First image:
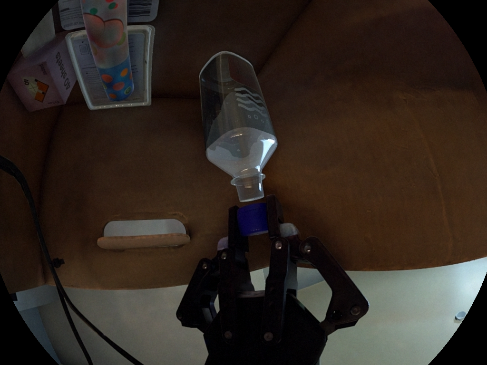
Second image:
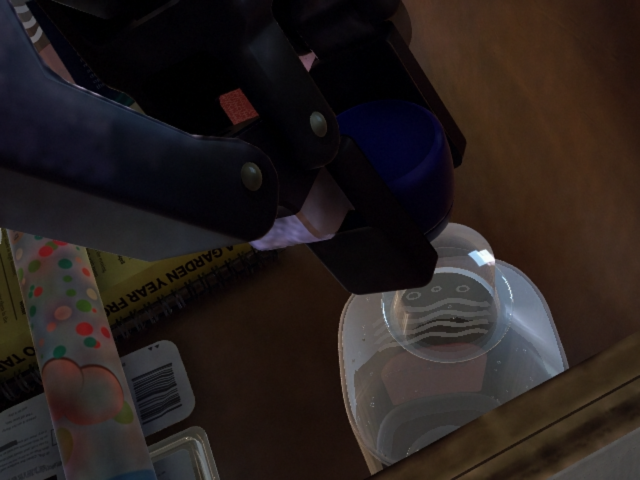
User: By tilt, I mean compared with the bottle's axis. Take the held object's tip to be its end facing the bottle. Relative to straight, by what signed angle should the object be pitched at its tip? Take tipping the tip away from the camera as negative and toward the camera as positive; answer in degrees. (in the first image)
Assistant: +7°
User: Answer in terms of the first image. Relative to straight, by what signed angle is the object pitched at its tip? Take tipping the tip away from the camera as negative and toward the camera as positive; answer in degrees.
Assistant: -7°
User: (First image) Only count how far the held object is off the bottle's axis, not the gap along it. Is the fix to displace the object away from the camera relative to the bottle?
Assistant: Yes
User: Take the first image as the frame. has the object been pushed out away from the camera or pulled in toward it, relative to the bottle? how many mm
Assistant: pulled in toward the camera, 14.0 mm
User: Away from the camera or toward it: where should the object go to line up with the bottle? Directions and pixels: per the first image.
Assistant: Away from it
